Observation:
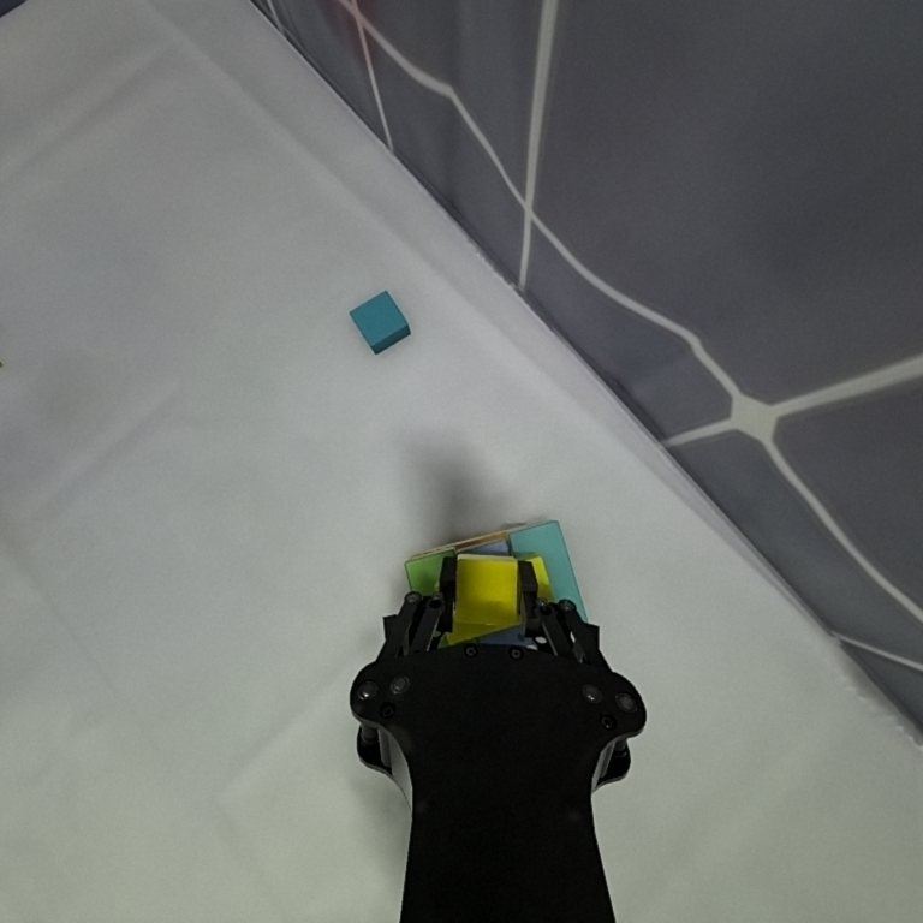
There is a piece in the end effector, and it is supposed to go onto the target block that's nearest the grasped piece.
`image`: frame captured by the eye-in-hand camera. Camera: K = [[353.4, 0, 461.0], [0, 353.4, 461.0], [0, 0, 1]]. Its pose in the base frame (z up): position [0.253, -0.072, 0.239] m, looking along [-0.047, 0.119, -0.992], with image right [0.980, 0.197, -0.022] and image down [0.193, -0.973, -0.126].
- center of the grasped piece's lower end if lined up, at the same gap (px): (496, 601)
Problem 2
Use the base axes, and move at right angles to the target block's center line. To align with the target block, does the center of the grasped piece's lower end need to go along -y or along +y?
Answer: -y
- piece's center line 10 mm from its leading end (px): (486, 589)
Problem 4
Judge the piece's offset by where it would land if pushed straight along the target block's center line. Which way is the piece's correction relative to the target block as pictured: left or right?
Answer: Right
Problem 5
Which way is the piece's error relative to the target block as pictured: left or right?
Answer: Left
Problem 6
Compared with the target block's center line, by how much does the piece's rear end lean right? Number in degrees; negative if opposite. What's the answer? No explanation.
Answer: 0
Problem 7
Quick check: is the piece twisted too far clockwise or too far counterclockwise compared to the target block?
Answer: clockwise
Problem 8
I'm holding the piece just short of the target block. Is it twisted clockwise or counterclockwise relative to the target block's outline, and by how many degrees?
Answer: Clockwise, 19 degrees.
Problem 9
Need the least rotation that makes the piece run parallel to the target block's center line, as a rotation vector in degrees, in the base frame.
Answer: [-2, 0, 0]
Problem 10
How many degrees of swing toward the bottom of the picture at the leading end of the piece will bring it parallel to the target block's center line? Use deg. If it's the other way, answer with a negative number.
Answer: 2
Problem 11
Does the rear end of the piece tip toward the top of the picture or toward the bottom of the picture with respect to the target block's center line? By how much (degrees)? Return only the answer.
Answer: 2 deg down
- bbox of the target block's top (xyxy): [433, 555, 559, 645]
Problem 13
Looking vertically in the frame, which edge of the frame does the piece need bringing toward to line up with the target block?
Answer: The bottom edge
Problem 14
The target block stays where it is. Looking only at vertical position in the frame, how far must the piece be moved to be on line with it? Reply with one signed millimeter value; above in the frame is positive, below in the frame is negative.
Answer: -8 mm
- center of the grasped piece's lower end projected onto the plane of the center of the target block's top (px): (484, 583)
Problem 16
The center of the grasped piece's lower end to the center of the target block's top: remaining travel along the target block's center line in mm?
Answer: Can't tell exactly when looking along the axis: probably 0 to 19 mm. A look from the side would settle it.
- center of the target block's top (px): (495, 600)
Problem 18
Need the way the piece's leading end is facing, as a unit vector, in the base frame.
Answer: [-0.01, 0.04, -1.00]
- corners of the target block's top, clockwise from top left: (433, 586), (541, 555), (559, 613), (448, 645)
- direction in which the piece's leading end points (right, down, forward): [0.02, 0.09, 1.00]
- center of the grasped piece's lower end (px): (485, 584)
